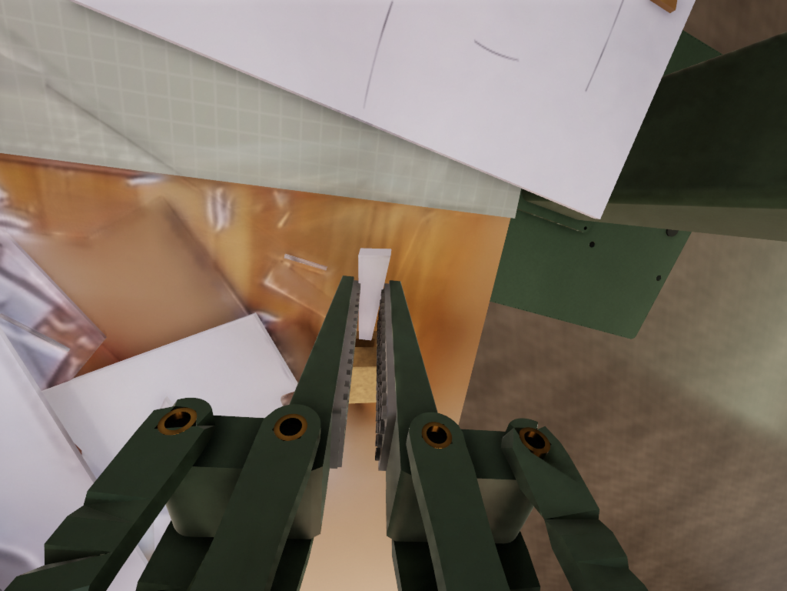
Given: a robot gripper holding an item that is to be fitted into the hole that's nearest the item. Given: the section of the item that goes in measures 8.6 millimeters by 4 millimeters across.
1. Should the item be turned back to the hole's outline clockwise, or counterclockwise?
counterclockwise
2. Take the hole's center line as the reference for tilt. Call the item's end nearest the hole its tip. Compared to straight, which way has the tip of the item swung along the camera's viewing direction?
Away from the camera
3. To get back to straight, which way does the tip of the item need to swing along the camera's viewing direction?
Toward the camera
